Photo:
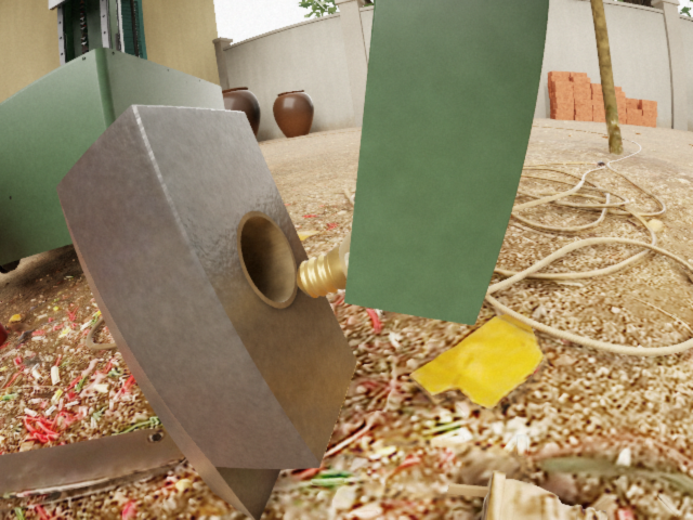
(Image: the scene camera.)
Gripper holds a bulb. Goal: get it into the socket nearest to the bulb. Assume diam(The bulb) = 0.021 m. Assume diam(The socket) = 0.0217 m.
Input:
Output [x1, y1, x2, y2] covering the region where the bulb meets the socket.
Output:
[150, 170, 430, 450]
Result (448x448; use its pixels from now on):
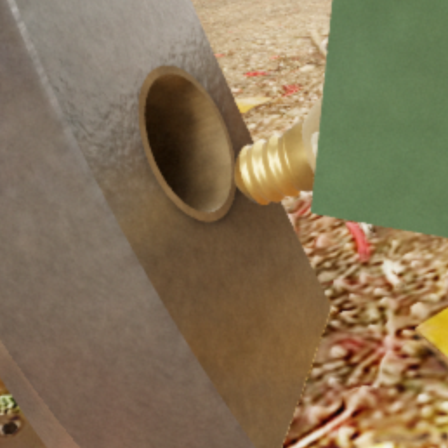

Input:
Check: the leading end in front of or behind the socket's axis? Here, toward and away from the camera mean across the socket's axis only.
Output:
behind

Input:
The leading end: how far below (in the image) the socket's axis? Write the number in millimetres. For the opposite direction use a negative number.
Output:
7.8

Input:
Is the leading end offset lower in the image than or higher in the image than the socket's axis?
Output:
lower

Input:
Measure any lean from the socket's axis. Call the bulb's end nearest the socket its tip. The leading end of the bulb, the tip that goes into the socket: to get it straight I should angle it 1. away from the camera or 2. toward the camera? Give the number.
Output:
2

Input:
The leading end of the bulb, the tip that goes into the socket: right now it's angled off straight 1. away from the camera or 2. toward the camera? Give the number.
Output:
1
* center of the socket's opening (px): (192,141)
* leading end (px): (240,180)
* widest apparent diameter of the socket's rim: 146 px
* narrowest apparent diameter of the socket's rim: 75 px
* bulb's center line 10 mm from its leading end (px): (299,160)
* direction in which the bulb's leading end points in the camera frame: [-0.88, 0.31, 0.35]
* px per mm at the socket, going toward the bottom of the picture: 6.7
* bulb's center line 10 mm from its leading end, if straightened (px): (300,160)
